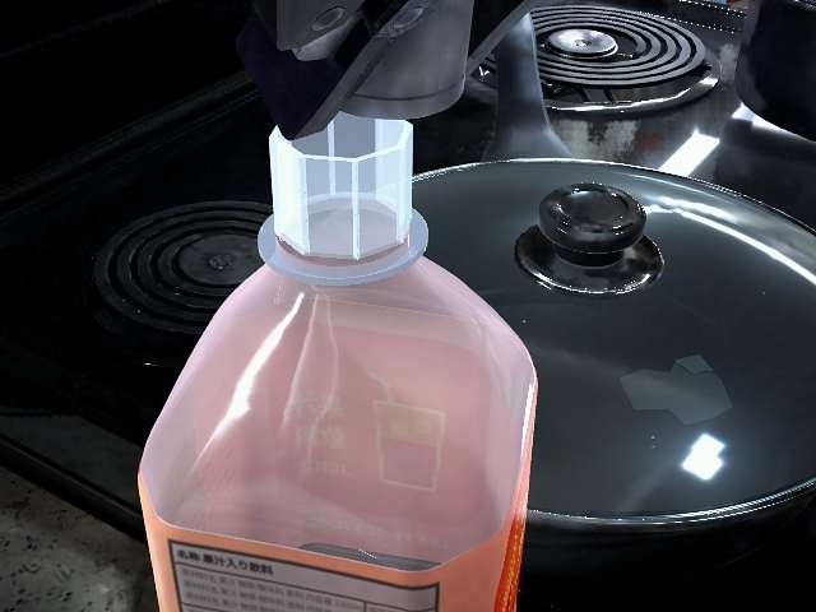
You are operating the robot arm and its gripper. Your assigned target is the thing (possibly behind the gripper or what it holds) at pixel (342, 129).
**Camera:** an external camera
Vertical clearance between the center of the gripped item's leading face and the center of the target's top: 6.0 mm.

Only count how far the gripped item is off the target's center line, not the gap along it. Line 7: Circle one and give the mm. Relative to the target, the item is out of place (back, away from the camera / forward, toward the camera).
Back, away from the camera, 9 mm
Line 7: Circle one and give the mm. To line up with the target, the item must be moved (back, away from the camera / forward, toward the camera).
Forward, toward the camera, 9 mm
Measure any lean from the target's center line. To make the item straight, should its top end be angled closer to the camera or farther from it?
It should be angled farther from the camera.
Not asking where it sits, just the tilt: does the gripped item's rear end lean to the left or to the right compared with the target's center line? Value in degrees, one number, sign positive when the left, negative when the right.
-5.5
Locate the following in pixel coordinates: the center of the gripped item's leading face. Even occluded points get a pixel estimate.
[380, 79]
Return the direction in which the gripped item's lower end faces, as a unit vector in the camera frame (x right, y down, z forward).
[-0.12, 0.76, 0.64]
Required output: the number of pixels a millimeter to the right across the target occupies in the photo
5.5
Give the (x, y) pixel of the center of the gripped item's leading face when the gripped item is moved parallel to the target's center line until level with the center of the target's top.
[380, 109]
